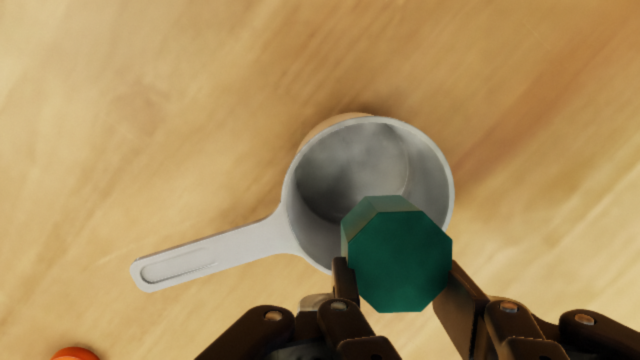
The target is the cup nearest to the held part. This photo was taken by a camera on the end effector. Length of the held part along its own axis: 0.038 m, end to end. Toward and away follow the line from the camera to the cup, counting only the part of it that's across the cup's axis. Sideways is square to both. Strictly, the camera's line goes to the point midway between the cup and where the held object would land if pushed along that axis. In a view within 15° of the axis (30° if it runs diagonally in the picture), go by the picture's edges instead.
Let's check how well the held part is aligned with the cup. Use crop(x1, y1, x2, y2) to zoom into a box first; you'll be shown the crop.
crop(170, 20, 510, 360)
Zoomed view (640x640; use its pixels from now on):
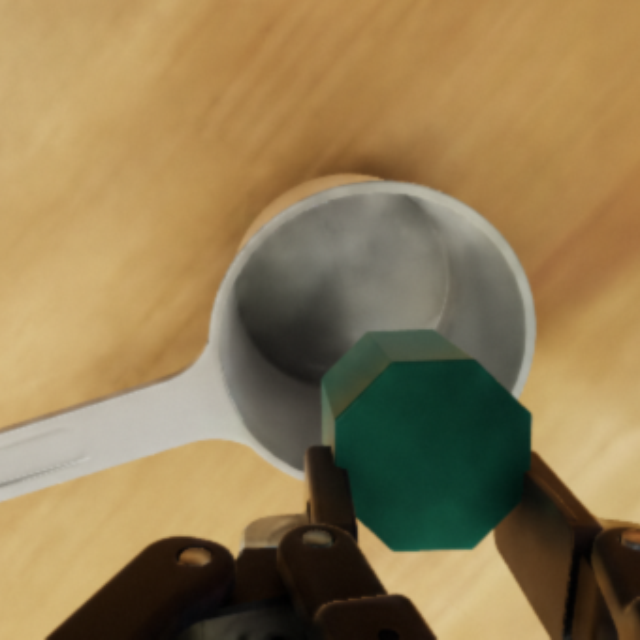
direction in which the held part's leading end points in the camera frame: [-0.02, -0.11, 0.99]
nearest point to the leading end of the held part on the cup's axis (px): (390, 378)
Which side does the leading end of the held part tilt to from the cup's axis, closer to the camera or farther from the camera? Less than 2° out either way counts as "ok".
farther
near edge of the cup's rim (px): (306, 209)
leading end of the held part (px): (400, 407)
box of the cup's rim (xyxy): [219, 193, 525, 483]
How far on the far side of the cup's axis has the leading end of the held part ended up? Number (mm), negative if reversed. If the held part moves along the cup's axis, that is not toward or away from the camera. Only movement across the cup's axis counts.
8
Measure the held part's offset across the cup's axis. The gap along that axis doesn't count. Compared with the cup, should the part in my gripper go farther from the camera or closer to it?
It should go closer to the camera.
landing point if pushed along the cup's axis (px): (383, 372)
